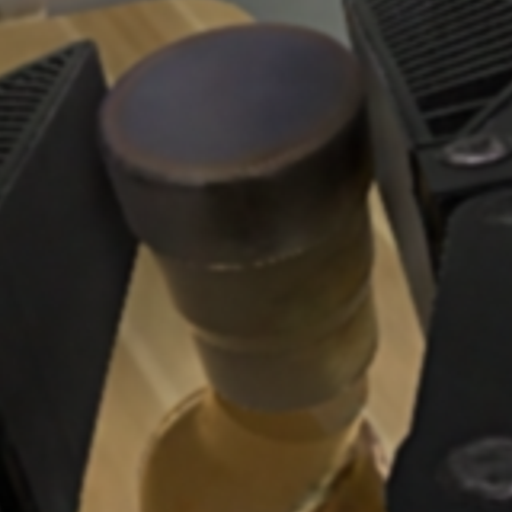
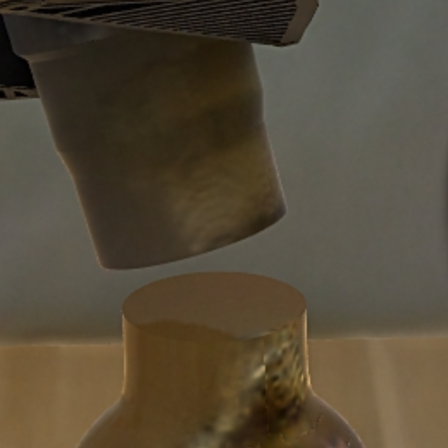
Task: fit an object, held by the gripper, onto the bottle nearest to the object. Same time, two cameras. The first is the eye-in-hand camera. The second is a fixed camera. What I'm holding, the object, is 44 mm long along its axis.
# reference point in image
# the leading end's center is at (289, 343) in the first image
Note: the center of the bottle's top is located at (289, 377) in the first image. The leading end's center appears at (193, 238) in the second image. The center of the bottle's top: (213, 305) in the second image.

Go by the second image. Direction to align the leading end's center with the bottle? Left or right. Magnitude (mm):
2.4 mm right
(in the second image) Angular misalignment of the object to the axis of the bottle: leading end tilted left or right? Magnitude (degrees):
14.7° right
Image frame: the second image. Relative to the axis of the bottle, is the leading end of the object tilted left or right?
Right
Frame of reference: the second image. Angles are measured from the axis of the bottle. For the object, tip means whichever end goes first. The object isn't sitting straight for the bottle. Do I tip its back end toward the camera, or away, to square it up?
Toward
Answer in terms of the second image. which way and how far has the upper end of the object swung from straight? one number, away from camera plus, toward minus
+10.7°
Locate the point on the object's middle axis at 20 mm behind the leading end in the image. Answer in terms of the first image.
(263, 244)
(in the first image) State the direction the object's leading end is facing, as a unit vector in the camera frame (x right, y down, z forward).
[0.18, 0.72, 0.67]
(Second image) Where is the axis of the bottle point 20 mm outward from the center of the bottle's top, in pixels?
(209, 167)
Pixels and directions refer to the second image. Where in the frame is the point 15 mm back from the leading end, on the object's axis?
(161, 132)
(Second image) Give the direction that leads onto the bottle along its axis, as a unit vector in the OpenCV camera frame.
[0.05, 0.95, 0.32]
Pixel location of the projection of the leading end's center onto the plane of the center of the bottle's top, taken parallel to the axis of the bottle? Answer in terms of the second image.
(196, 308)
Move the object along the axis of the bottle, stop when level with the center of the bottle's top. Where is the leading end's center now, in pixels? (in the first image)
(279, 387)
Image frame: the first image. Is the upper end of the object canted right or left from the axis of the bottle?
Left
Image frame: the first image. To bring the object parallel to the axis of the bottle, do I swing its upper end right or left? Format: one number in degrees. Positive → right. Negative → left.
18.0
